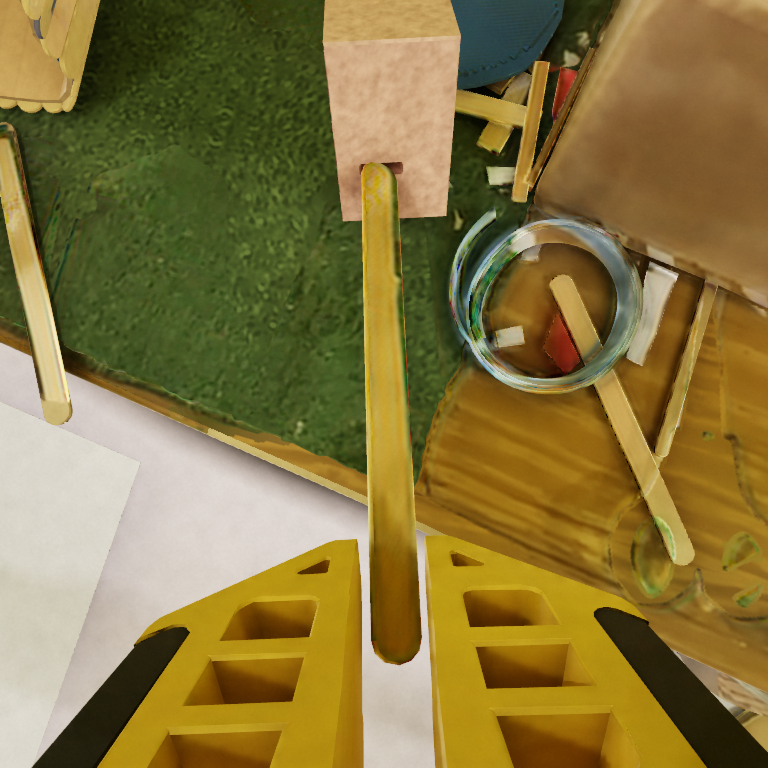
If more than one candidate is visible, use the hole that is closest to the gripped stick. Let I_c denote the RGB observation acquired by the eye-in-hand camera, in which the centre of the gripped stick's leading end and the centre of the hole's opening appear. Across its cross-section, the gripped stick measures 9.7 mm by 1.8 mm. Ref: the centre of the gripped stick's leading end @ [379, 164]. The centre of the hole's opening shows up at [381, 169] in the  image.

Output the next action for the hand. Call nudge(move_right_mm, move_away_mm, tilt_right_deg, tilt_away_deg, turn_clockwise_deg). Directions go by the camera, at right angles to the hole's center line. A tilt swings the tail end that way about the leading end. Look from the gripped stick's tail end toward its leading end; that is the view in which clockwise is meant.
nudge(0.5, 1.5, 1, -13, -27)
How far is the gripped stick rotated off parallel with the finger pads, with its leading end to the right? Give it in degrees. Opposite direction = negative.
0
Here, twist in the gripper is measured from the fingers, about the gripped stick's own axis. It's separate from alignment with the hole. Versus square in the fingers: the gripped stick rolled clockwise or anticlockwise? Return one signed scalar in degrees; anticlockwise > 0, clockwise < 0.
-28
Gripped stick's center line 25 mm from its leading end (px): [382, 245]
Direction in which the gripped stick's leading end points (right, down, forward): [-0.03, -0.93, 0.38]
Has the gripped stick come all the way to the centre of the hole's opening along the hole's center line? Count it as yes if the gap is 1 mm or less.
Yes
